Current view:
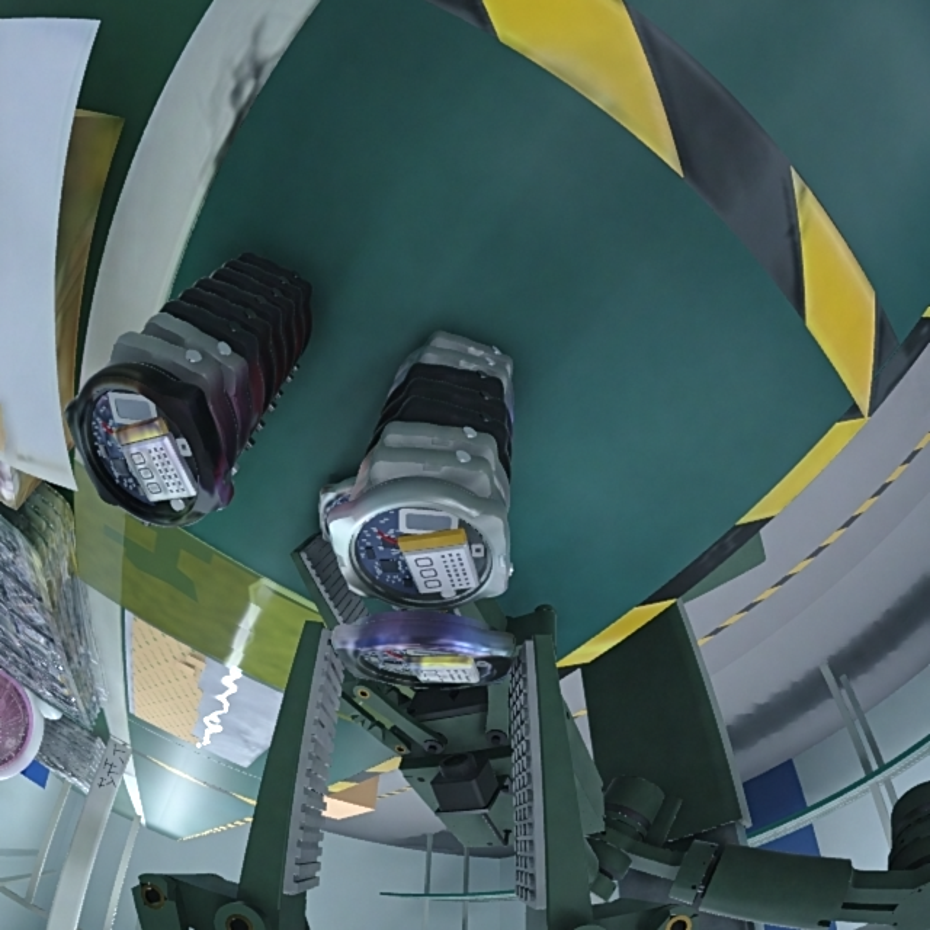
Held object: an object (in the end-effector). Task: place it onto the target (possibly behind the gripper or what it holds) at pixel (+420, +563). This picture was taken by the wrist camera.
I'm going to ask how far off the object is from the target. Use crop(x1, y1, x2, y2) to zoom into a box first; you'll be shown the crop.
crop(250, 440, 550, 740)
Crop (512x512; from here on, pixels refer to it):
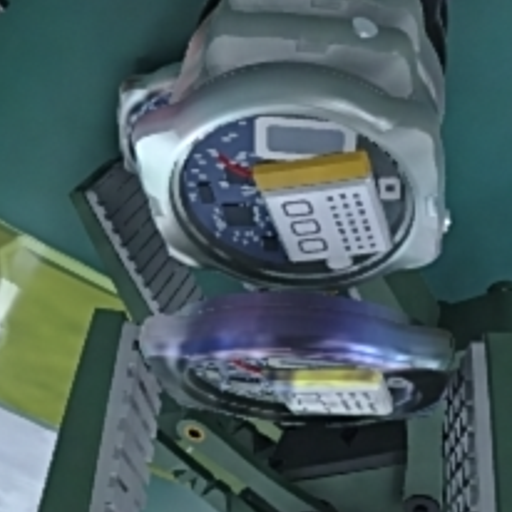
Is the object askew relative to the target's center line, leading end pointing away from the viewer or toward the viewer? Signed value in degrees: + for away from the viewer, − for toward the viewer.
-15
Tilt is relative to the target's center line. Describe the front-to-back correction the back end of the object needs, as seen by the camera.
Leaning toward the camera
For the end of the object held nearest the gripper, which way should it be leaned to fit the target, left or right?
left
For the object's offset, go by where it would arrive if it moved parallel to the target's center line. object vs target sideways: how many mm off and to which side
4.0 mm, right
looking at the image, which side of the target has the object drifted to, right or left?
right
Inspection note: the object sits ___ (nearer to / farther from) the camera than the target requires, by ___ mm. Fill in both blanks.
Farther from, 19.3 mm
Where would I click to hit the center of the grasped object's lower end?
[302, 340]
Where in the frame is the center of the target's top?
[290, 211]
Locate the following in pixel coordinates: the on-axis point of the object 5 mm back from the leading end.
[300, 369]
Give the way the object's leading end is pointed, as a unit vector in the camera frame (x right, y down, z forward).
[0.02, -0.75, 0.67]
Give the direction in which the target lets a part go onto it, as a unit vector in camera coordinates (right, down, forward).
[0.02, -0.55, 0.83]
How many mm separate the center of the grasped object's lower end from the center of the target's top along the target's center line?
10.2 mm
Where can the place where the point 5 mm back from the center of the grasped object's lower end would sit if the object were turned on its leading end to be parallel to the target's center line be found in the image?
[299, 365]
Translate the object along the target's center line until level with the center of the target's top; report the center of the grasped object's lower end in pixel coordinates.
[307, 291]
